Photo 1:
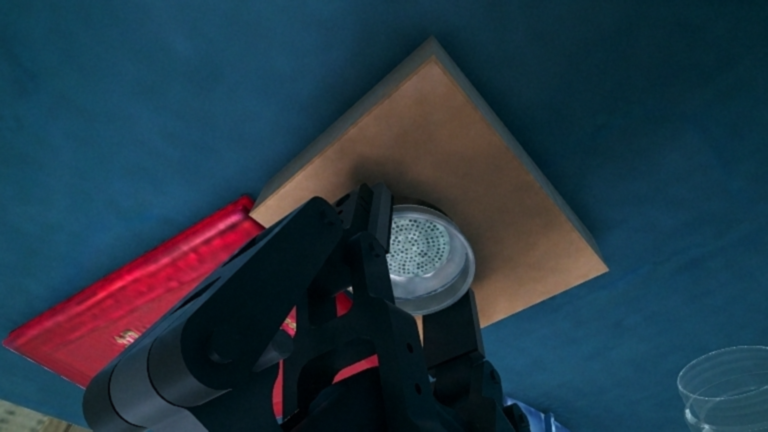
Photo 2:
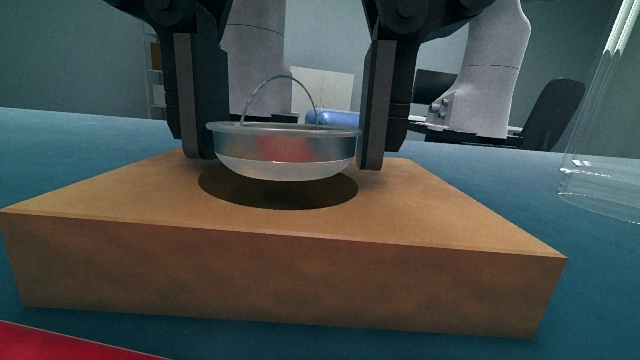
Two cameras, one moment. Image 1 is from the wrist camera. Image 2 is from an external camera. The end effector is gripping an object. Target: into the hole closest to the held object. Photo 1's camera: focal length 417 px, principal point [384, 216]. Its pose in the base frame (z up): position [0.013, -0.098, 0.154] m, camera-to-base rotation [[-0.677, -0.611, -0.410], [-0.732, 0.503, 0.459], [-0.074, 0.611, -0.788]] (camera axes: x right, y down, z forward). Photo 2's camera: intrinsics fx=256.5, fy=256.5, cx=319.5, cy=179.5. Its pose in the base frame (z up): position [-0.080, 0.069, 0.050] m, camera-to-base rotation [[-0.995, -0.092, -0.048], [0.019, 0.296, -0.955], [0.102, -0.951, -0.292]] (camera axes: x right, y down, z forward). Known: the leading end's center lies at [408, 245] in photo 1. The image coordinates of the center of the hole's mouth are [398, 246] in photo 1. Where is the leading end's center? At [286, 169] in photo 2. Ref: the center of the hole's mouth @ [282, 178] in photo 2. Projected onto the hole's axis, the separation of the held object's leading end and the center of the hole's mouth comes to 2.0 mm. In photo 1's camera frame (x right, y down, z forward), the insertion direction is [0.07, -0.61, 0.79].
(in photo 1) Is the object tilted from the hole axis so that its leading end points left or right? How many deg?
0 degrees
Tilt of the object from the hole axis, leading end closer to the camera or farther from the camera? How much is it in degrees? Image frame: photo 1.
farther, 4 degrees
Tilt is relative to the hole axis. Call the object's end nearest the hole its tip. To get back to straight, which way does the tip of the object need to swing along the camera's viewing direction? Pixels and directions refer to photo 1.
Toward the camera
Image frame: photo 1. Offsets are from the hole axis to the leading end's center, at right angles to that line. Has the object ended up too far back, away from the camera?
No
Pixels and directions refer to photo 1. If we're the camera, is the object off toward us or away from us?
toward us
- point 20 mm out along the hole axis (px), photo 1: [395, 281]
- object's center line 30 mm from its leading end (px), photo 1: [406, 296]
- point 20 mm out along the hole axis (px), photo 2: [286, 118]
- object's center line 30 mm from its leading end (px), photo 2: [288, 79]
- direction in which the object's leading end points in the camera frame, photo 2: [-0.05, 0.97, 0.24]
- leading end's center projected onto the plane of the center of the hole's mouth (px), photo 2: [286, 174]
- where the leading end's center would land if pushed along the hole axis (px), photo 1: [408, 242]
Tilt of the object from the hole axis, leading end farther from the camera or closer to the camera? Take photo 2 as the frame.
closer
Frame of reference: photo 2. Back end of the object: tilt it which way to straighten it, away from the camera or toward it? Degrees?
Toward the camera, 4°
